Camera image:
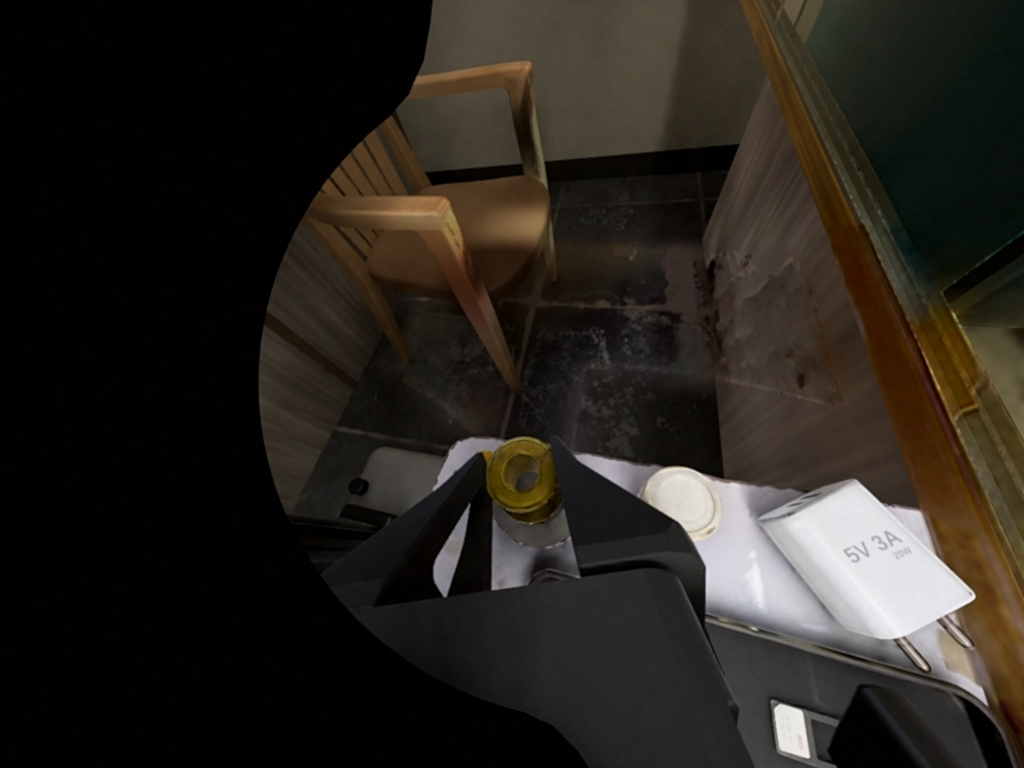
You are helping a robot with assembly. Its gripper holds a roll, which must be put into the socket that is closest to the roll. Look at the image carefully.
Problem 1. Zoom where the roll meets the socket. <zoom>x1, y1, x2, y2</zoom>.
<zoom>440, 390, 590, 540</zoom>
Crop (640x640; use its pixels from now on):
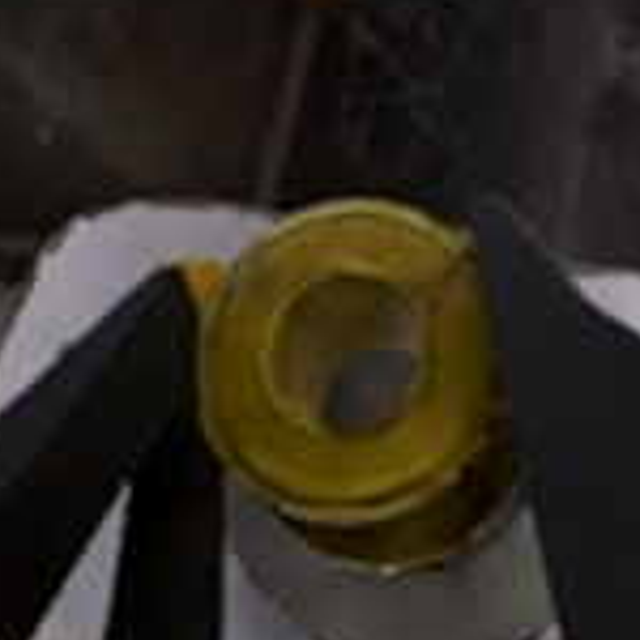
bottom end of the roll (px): (385, 414)
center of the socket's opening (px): (414, 431)
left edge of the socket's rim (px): (289, 435)
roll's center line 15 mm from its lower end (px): (355, 367)
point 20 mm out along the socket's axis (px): (395, 400)
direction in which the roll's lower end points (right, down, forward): [0.25, 0.58, 0.78]
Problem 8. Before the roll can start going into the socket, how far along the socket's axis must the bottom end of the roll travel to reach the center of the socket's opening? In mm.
Hard to tell from nearly end-on: about 14 to 32 mm. A look from the side would help.
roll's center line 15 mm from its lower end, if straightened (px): (365, 385)
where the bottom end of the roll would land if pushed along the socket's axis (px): (413, 454)
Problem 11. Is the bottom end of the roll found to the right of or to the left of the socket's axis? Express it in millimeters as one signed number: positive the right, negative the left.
0
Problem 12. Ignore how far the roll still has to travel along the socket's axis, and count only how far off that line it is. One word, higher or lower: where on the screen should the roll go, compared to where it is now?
higher
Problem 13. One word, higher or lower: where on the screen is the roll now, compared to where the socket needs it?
lower
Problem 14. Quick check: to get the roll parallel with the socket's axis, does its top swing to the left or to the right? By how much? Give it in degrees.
4° right
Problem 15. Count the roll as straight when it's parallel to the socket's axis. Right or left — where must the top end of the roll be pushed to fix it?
It must be pushed to the right.
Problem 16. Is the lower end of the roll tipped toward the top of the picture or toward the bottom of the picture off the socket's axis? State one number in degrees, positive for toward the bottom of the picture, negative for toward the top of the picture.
7
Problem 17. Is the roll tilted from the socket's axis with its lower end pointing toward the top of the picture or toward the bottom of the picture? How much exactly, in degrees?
7° down
